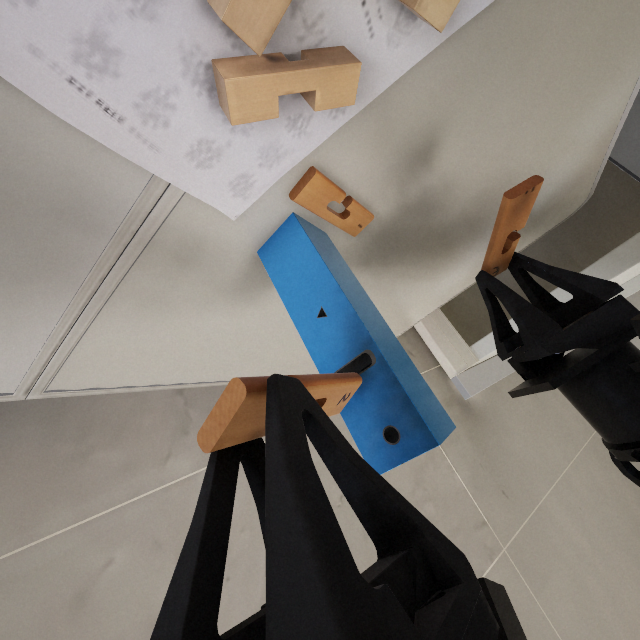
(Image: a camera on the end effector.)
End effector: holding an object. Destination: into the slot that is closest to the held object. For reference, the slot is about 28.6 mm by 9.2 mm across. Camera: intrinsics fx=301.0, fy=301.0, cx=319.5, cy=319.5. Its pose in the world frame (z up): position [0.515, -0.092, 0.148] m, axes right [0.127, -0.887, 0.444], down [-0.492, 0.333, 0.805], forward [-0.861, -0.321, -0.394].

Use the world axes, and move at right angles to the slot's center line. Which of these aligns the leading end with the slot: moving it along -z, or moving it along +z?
-z
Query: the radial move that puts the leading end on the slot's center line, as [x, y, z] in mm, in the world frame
[1.6, -1.5, -14.3]
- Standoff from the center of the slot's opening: 21.7 mm
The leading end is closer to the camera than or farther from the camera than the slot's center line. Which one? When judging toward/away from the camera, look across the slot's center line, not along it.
Closer
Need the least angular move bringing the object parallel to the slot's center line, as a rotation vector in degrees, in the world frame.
[0, 0, 4]
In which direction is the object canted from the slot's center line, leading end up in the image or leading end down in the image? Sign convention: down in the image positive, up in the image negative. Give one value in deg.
1
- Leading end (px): (345, 393)
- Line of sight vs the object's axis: 26°
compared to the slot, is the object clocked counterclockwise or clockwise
counterclockwise
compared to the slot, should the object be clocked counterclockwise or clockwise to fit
clockwise
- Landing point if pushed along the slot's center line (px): (361, 390)
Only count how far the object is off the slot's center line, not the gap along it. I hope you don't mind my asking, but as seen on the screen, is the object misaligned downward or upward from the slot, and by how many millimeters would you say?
Downward, 14.1 mm
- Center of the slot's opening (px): (353, 368)
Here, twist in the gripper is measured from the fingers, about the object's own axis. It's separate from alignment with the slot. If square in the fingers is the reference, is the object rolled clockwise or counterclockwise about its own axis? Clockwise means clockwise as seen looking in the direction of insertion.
Counterclockwise
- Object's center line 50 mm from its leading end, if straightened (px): (290, 405)
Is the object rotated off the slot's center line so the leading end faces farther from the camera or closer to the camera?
Farther
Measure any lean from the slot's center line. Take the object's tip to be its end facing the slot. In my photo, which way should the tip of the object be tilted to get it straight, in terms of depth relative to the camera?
Toward the camera
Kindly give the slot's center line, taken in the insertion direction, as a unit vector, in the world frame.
[-0.69, -0.72, 0.00]
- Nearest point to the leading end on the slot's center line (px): (336, 370)
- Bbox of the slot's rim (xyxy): [336, 353, 371, 383]
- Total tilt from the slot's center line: 4°
